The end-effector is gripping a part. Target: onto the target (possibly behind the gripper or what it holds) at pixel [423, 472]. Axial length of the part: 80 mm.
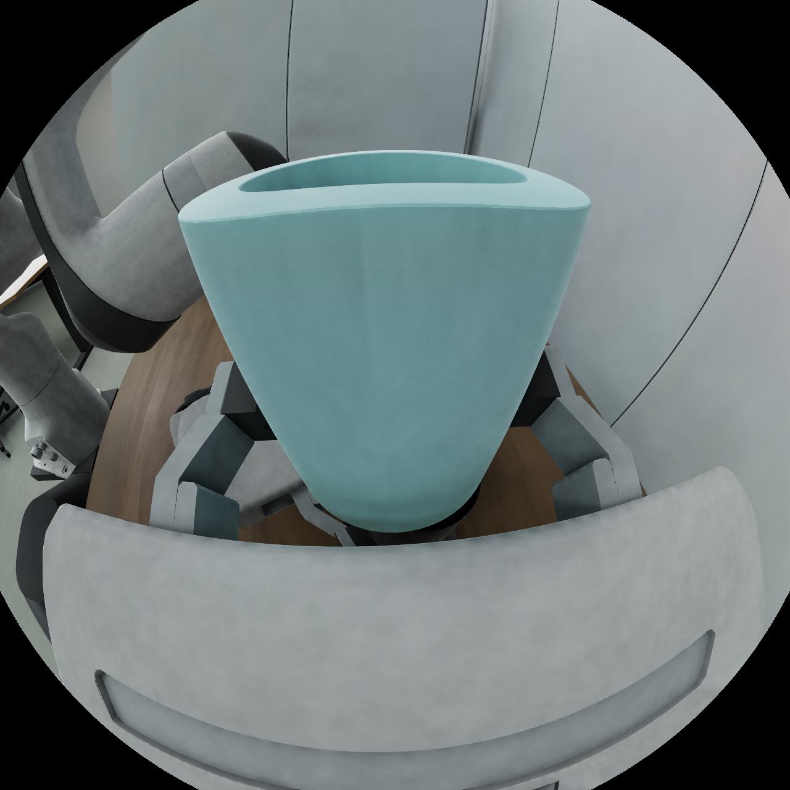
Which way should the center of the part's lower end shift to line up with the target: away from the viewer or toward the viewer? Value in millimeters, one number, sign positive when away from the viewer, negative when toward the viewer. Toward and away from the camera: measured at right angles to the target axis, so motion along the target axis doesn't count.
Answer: -1.9
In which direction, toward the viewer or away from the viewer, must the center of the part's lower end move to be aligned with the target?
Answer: toward
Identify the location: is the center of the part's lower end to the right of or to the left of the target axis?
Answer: left
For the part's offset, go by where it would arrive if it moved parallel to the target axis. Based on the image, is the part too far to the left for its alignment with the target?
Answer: Yes
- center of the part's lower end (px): [392, 438]
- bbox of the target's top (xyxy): [362, 422, 481, 530]
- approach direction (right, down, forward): [-0.08, 0.64, 0.76]
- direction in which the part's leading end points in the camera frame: [0.01, 0.65, 0.76]
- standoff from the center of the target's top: 14.6 mm
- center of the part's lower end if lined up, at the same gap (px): [430, 452]
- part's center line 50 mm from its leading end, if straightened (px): [411, 308]
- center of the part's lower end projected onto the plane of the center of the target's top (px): [389, 459]
